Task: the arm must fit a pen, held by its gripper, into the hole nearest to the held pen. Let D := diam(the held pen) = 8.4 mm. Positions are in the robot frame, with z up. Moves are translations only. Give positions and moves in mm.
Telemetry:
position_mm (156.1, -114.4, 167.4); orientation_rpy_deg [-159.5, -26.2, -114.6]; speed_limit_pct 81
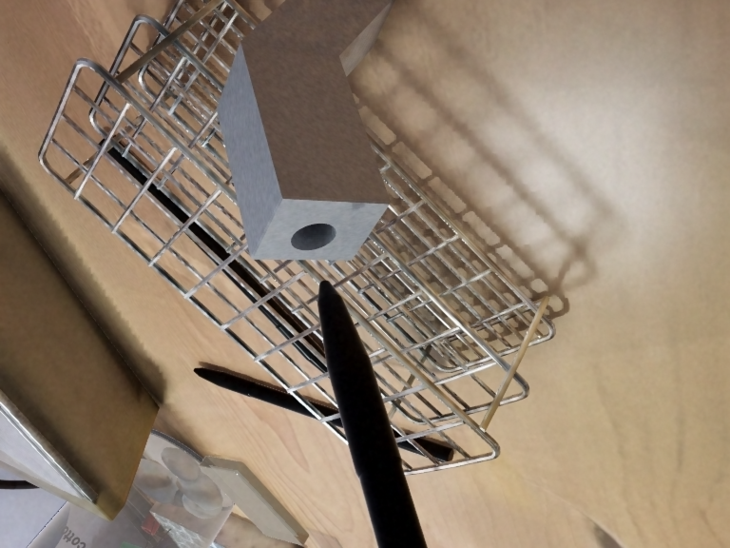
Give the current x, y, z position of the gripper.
(156.1, -114.4, 167.4)
